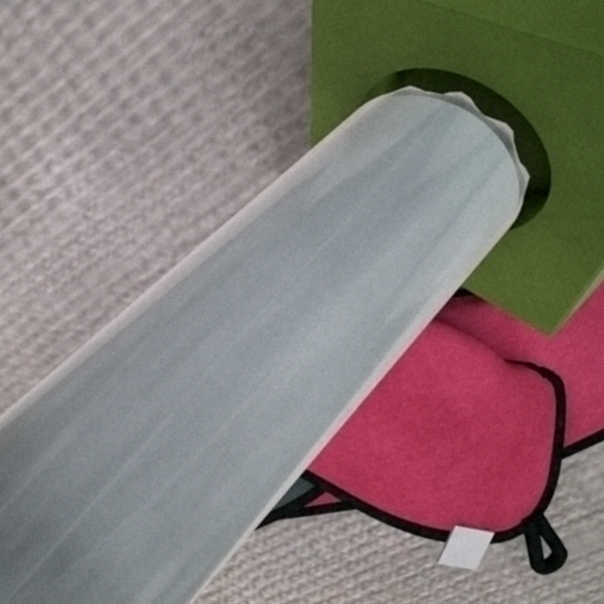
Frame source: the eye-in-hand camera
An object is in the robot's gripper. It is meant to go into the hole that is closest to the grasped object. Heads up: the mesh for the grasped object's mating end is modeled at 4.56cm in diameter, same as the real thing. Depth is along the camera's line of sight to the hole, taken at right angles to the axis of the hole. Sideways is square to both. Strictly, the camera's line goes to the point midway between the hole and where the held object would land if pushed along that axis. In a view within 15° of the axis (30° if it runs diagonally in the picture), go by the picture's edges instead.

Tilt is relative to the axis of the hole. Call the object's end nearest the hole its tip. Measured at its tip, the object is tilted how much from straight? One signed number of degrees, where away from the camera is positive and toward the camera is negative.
+11°

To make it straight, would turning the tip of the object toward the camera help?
Yes

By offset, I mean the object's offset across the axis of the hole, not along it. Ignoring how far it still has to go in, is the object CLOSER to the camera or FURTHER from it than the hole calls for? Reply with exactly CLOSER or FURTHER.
CLOSER

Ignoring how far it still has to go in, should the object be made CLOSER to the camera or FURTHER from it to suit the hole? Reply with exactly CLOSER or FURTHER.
FURTHER

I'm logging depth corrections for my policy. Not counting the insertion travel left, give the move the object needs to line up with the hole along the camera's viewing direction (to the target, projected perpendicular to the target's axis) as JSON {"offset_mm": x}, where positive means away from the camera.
{"offset_mm": 2.8}
